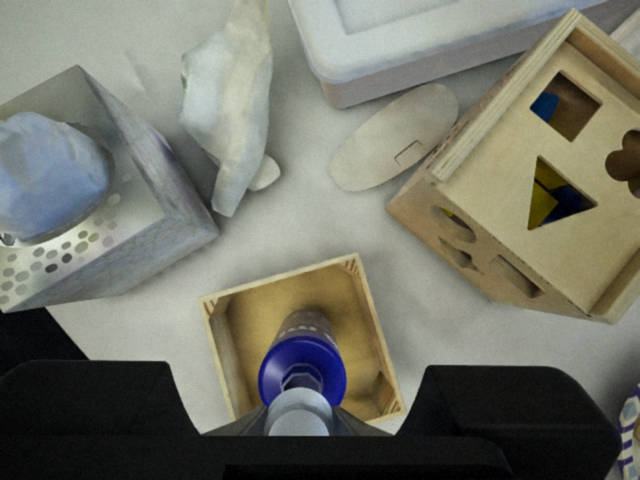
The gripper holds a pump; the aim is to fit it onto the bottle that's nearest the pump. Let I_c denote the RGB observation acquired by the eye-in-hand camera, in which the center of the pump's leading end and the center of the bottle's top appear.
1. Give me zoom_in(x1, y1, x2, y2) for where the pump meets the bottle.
zoom_in(240, 330, 390, 480)
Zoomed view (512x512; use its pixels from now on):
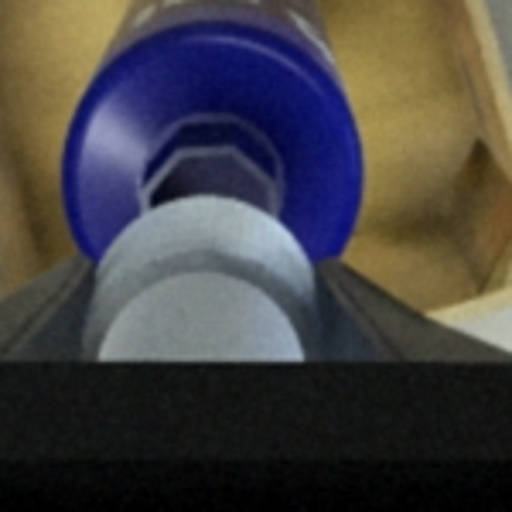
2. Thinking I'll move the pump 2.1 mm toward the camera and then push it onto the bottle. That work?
Not yet. That move goes the wrong way. Move the pump 2.1 mm away from the camera. Then guide it straight on.
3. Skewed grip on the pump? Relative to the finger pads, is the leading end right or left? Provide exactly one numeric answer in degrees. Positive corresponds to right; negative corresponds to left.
1
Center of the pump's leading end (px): (204, 315)
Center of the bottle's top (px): (209, 217)
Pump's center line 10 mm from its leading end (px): (202, 352)
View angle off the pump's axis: 21°
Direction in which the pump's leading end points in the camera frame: [-0.03, 0.08, 1.00]
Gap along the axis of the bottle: 40.8 mm
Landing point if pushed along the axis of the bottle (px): (211, 202)
